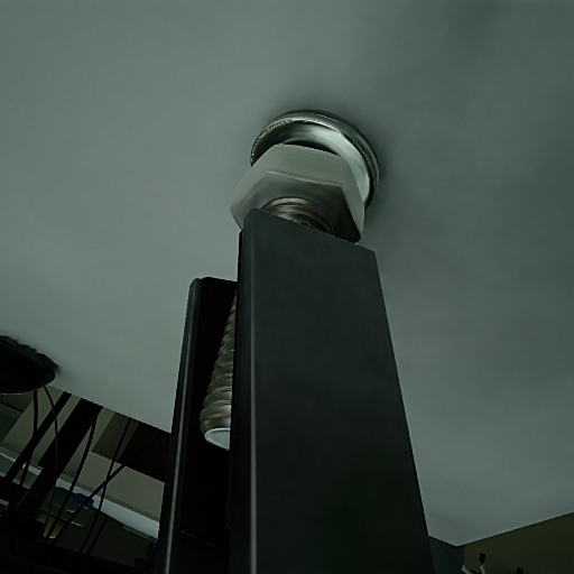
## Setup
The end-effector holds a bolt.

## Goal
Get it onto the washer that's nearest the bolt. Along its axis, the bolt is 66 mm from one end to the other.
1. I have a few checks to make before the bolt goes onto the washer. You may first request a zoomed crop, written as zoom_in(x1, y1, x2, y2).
zoom_in(190, 40, 440, 290)
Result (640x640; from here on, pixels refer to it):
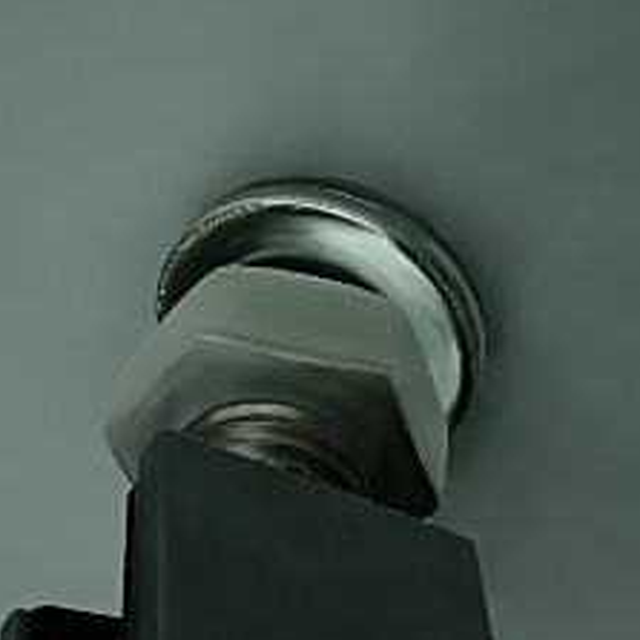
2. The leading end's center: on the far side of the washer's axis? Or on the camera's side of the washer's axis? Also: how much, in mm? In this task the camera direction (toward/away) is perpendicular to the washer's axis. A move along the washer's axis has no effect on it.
2 mm to the camera's side
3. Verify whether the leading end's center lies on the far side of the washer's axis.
No
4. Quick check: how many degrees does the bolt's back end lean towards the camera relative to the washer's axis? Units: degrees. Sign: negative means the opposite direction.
3.4
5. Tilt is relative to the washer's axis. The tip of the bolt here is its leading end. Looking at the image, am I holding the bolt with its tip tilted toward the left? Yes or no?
Yes
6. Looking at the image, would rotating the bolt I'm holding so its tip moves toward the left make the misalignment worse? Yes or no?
Yes
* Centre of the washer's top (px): [308, 355]
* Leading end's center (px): [288, 392]
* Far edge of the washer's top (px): [256, 456]
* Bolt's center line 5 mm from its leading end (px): [281, 425]
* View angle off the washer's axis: 42.7°
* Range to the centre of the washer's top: 12.7 cm
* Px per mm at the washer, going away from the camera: 7.0
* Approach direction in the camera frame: [0.34, -0.76, 0.56]
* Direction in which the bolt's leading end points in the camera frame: [0.17, -0.79, 0.58]
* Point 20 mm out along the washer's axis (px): [244, 480]
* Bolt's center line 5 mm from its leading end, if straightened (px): [272, 424]
